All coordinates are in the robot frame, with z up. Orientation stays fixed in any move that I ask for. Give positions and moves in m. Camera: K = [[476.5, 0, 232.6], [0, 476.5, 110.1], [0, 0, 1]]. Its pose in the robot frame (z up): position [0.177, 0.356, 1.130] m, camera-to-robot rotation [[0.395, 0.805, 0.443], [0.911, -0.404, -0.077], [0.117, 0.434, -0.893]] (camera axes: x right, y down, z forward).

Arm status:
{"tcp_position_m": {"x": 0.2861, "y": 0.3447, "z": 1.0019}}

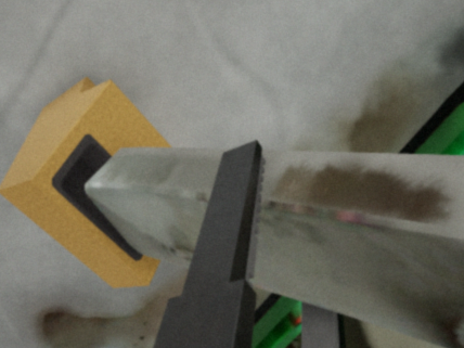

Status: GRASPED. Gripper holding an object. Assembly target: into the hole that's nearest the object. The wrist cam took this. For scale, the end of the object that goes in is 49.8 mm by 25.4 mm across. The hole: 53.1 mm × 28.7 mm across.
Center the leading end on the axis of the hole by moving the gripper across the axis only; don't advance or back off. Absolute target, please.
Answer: {"x": 0.2835, "y": 0.3448, "z": 1.0009}
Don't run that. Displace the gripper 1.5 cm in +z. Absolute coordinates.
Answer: {"x": 0.2861, "y": 0.3447, "z": 1.0169}
